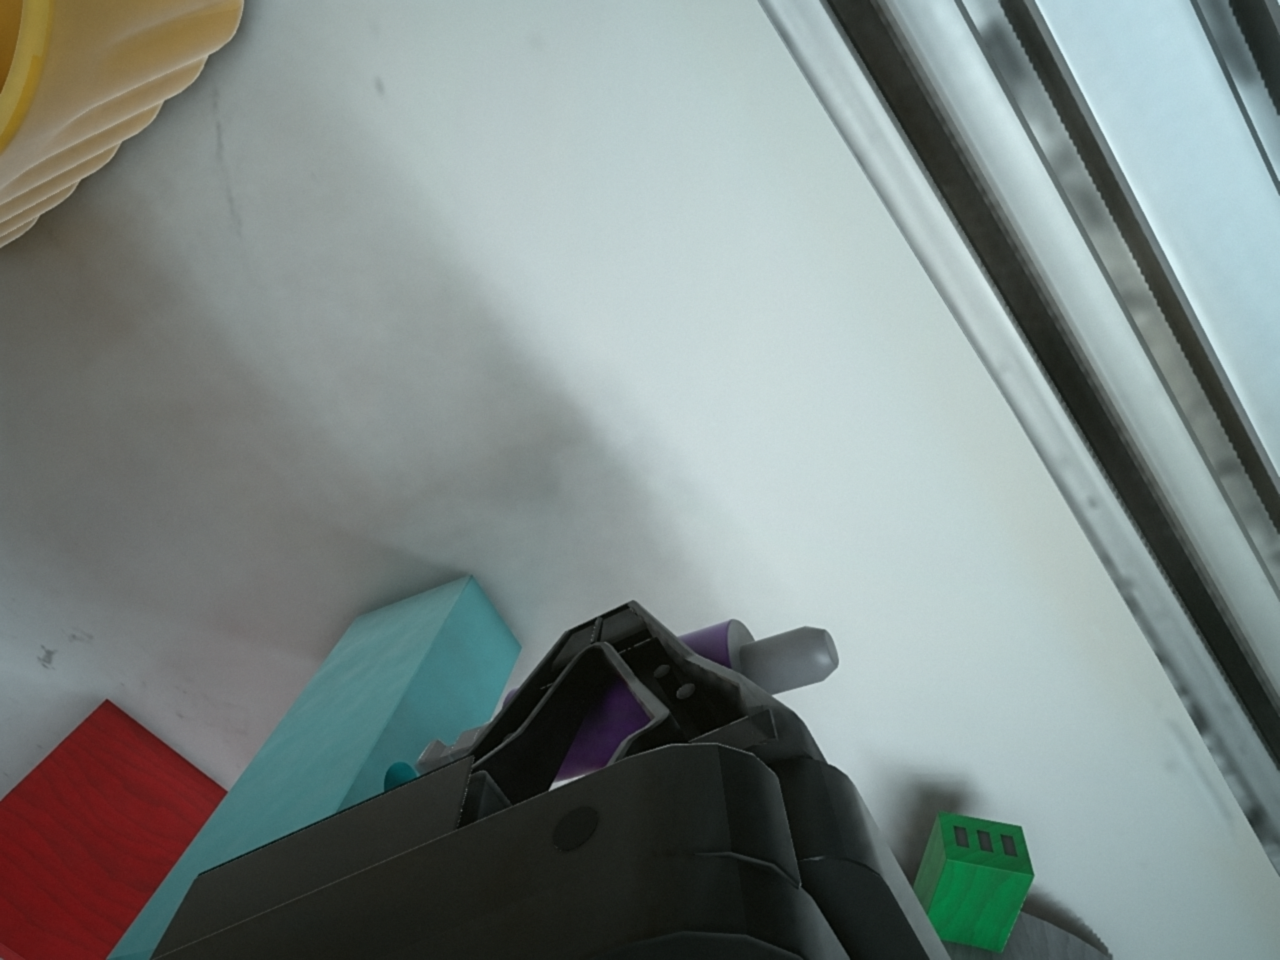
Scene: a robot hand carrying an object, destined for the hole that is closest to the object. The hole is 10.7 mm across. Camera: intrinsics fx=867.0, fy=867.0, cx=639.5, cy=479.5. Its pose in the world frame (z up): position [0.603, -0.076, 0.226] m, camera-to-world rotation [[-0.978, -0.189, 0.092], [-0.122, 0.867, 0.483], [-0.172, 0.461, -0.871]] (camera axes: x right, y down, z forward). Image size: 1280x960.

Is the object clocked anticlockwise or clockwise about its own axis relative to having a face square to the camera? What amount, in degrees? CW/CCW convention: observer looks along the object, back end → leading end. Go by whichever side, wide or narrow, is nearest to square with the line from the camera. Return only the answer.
31 degrees anticlockwise

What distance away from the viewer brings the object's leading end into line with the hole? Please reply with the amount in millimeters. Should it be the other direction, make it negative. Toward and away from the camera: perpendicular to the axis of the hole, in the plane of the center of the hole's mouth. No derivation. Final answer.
+7

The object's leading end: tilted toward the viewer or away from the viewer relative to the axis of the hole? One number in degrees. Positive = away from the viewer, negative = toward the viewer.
0

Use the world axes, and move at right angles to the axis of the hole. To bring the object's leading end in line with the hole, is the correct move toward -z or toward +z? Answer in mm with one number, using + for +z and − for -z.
-4

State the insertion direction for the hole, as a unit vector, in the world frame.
[0.82, 0.57, 0.00]

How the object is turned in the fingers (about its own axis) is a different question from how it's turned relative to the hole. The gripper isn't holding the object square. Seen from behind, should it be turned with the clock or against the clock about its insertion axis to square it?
It should be turned against the clock.

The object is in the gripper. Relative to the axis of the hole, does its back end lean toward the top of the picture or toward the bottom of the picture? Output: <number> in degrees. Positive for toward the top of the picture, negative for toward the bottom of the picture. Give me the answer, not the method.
0
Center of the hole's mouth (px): (402, 788)
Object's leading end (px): (421, 767)
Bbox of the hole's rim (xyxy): [383, 761, 420, 816]
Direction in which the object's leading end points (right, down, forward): [-0.87, 0.34, 0.35]
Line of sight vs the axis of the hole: 50 degrees
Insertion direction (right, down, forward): [-0.87, 0.34, 0.35]
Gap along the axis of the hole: 11 mm
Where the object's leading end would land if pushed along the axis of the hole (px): (376, 779)
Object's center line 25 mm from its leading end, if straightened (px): (529, 736)
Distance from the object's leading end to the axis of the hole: 7 mm
